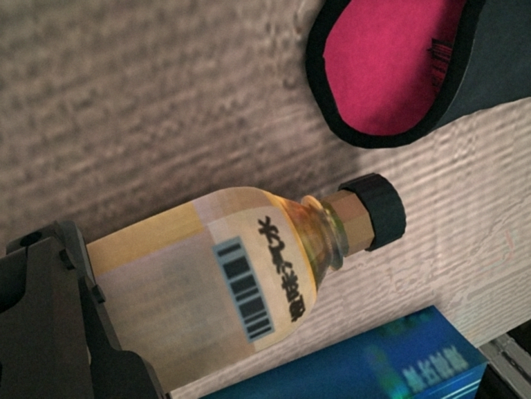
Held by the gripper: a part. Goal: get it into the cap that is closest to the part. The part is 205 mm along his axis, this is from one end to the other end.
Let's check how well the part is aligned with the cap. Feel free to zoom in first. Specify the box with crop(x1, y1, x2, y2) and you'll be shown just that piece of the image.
crop(140, 90, 430, 380)
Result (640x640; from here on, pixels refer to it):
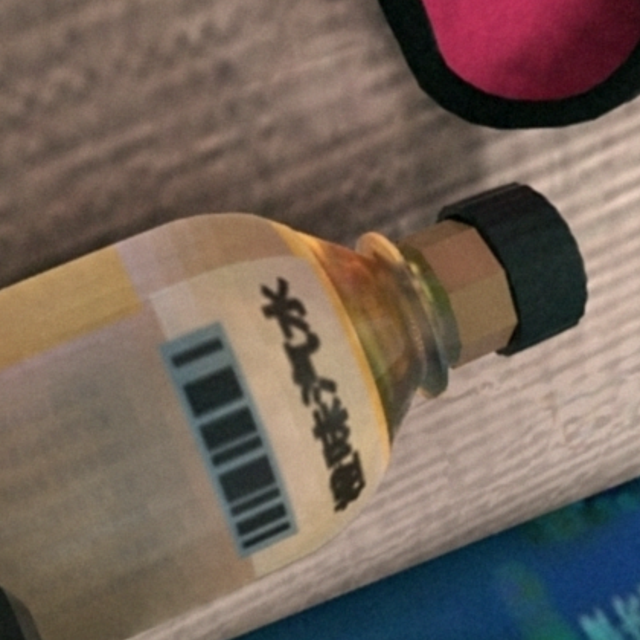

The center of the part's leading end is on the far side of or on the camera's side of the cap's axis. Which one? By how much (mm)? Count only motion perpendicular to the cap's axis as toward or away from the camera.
camera's side, 2.4 mm

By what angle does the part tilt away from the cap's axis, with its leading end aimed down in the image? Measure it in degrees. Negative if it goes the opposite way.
-1

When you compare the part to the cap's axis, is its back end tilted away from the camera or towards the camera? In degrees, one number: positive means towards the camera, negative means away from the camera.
1

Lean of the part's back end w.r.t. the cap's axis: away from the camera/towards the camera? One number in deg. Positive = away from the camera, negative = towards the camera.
-1
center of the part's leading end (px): [476, 282]
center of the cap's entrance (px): [475, 280]
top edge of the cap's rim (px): [447, 215]
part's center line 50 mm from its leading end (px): [237, 384]
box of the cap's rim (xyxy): [439, 214, 515, 347]
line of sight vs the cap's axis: 68°
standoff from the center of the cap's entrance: 0.8 mm
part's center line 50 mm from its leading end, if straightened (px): [234, 380]
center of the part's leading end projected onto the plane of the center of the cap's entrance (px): [480, 280]
